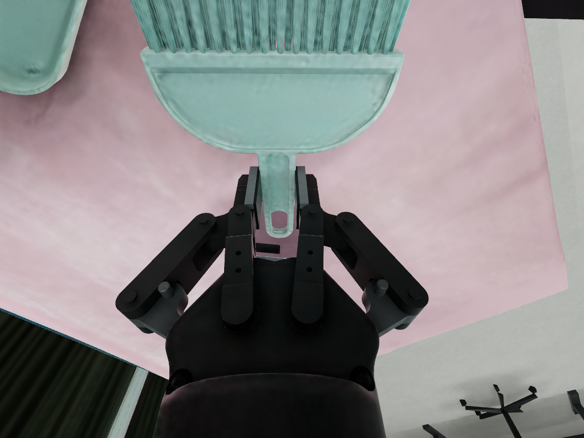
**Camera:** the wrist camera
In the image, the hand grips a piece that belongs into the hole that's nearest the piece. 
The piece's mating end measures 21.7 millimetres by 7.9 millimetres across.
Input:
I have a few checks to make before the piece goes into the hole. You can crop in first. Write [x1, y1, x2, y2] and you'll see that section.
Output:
[200, 140, 380, 320]
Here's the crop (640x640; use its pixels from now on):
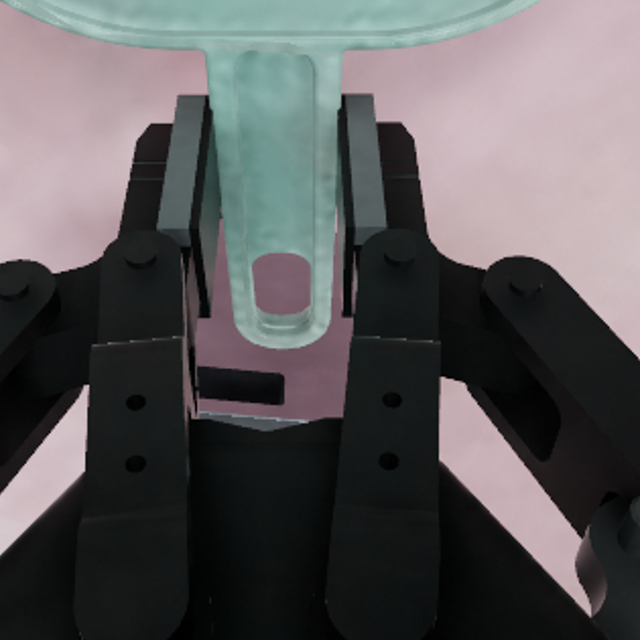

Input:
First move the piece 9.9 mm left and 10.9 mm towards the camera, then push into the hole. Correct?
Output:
No. That move goes the wrong way. Tilt the piece's back end 8° right and 9° away from the camera, pivoting on its leading end. Move the piece 9.9 mm left and 10.9 mm away from the camera. Then push it straight in.

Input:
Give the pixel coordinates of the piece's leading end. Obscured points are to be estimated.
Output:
[283, 338]

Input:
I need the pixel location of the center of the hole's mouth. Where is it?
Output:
[234, 385]

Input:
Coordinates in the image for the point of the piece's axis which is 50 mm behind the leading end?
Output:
[278, 169]

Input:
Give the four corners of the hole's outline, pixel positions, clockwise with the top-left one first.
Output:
[186, 364], [284, 373], [284, 406], [181, 396]

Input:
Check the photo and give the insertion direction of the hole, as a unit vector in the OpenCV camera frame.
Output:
[-0.15, 0.79, 0.59]

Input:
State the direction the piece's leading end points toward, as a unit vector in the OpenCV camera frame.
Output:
[-0.01, 0.69, 0.72]

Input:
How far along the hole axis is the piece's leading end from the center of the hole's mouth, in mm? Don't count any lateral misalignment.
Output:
27.1 mm

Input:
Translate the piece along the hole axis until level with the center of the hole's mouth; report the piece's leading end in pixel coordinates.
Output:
[269, 420]
